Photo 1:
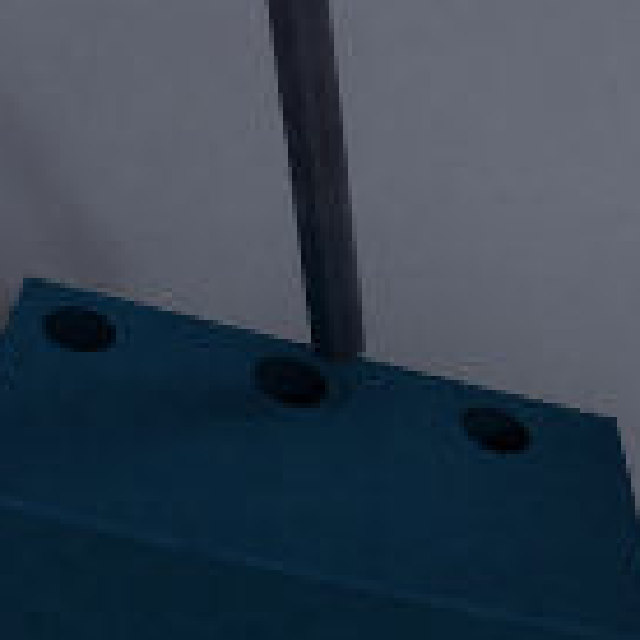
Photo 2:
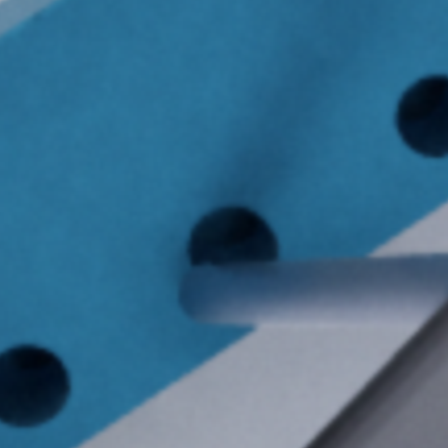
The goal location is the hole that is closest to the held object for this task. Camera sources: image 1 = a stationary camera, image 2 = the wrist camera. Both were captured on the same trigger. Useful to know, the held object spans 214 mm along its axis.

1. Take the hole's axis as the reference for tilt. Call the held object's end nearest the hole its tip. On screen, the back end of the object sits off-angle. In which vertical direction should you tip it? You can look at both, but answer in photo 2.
Down

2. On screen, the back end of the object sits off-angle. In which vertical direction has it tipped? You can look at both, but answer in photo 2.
Up

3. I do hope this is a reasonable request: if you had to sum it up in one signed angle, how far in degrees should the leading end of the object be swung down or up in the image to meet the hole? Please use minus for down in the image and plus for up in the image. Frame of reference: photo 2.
+14.8°

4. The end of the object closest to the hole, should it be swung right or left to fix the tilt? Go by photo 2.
It should be swung right.

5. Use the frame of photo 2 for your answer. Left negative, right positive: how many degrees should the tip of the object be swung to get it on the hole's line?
14.9°

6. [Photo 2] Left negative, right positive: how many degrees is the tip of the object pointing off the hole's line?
-14.9°

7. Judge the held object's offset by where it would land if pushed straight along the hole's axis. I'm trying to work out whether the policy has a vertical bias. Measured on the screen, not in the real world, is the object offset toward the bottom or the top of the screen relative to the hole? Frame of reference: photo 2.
Bottom

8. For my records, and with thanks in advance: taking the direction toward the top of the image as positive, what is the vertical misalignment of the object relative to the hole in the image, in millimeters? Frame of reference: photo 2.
-3.1 mm

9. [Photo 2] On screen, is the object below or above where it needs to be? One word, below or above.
below

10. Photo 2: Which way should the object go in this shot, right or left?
It should go right.

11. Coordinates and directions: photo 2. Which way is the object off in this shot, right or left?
It's off to the left.
